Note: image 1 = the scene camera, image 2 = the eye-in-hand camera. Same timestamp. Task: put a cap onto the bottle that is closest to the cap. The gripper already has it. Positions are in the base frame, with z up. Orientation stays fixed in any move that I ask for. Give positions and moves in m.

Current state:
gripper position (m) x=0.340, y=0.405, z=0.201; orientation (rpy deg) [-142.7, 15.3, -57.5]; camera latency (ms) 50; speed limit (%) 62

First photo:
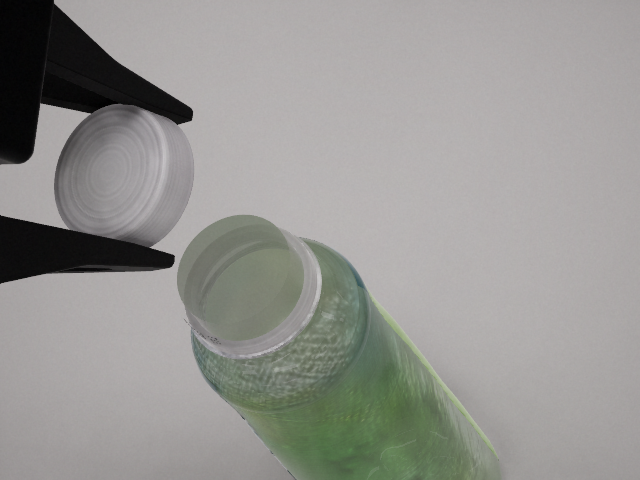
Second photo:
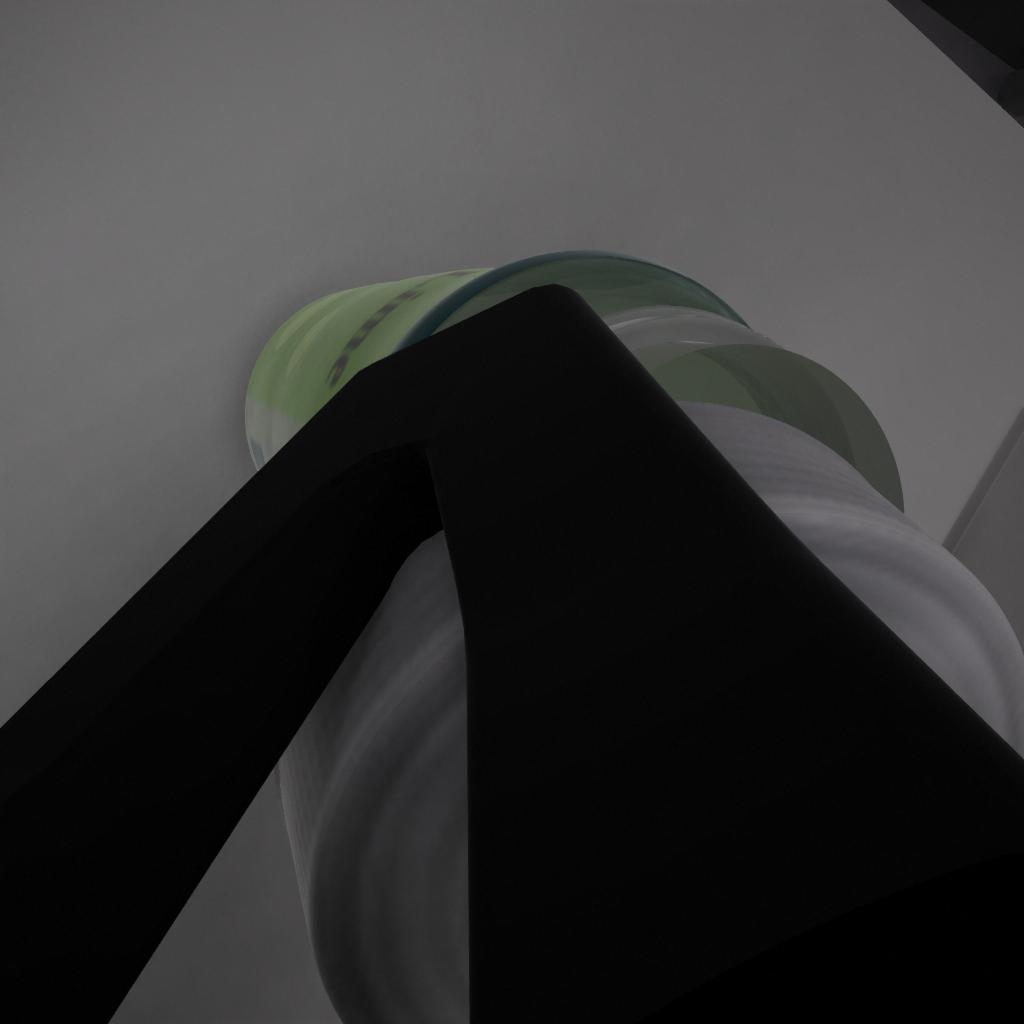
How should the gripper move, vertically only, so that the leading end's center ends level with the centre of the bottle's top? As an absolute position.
x=0.340, y=0.405, z=0.172
